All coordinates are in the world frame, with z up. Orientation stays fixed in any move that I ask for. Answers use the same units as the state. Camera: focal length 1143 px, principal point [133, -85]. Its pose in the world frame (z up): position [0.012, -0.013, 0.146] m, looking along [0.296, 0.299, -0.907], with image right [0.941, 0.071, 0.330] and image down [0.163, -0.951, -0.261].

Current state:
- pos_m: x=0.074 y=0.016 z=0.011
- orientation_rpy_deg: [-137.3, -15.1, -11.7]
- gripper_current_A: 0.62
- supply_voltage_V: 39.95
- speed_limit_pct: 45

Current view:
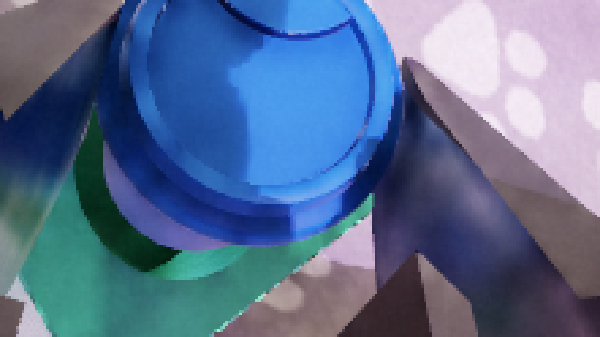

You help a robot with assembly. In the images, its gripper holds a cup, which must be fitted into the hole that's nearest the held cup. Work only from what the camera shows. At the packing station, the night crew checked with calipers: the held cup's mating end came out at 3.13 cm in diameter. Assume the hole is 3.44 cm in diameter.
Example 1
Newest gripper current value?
0.62 A

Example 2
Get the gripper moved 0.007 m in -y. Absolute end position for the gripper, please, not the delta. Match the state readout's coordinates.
x=0.074 y=0.009 z=0.011

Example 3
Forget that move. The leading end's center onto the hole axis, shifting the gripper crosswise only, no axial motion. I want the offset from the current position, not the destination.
x=0.000 y=0.000 z=0.000
